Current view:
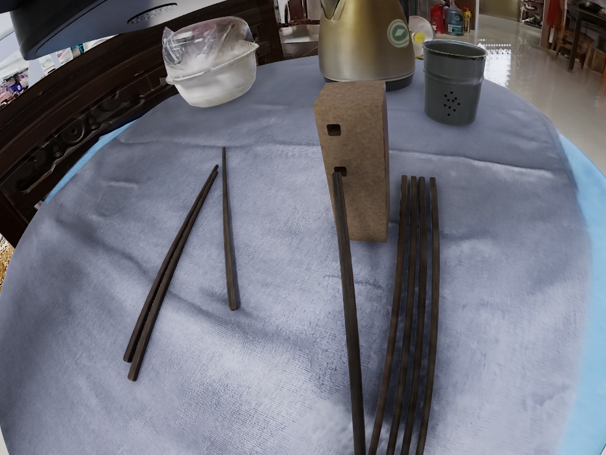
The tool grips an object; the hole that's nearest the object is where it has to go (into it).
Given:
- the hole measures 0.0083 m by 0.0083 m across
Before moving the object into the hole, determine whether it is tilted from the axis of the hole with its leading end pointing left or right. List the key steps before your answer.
Leading end at (336, 173)
50 mm back along its center line: (344, 247)
If it were straight, that would be at (318, 234)
The difference has a component of 29.6 px right
At about 1.93 px/mm, that's 29.6 / 1.93 = 15.3 mm
Its rear end leans asin(15.3 / 50) = 18° that way, so its leading end points left
So: left
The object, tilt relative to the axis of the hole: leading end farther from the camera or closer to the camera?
closer
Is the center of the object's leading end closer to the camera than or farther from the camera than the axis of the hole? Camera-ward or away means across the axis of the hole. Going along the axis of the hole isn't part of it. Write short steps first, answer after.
Leading end at (336, 173), hole at (340, 171)
Gap along the axis ≈ 13.1 mm
Pushed straight in, it lands at (339, 161)
Its miss has a component of 9.5 px closer to the camera
Scale that way ≈ 1.2 px/mm
Offset = 9.5 / 1.2 = 7.9 mm
So: closer
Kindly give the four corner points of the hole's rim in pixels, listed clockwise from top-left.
(333, 166), (346, 166), (347, 176), (335, 176)
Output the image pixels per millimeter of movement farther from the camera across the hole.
1.2
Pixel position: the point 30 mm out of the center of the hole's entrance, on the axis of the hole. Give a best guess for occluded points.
(332, 202)
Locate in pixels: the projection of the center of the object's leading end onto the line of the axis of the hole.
(337, 184)
